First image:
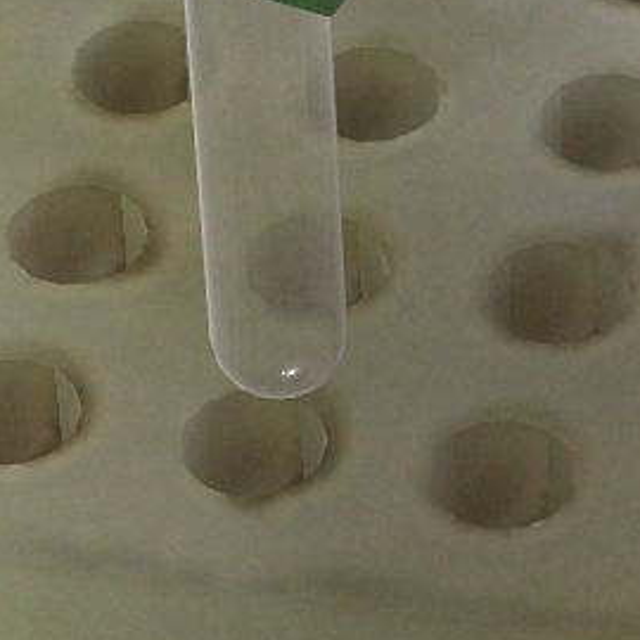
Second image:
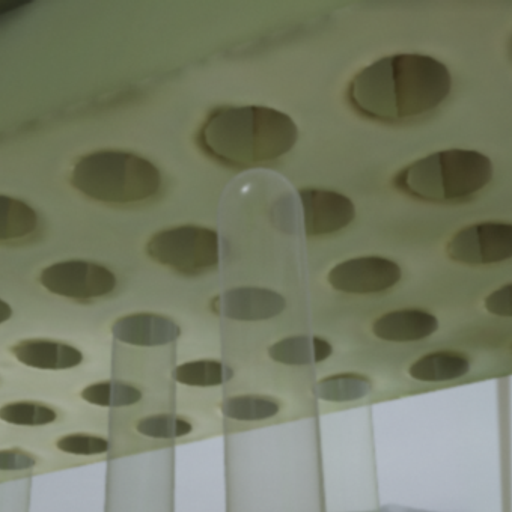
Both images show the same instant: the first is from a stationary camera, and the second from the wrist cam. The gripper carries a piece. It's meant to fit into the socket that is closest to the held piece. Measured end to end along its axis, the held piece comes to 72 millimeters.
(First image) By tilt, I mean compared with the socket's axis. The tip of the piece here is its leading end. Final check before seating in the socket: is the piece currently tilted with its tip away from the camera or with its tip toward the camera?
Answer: It is tilted with its tip 2° toward the camera.
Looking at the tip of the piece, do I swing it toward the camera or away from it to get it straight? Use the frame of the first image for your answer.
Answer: Away
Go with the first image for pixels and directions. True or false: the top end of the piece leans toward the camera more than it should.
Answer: False
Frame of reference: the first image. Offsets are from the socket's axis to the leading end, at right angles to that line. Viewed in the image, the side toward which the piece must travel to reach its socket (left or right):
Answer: Left
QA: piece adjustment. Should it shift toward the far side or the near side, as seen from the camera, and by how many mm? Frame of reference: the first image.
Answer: Near side, 4.1 mm
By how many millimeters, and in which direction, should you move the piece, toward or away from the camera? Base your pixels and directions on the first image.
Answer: 4.1 mm toward the camera
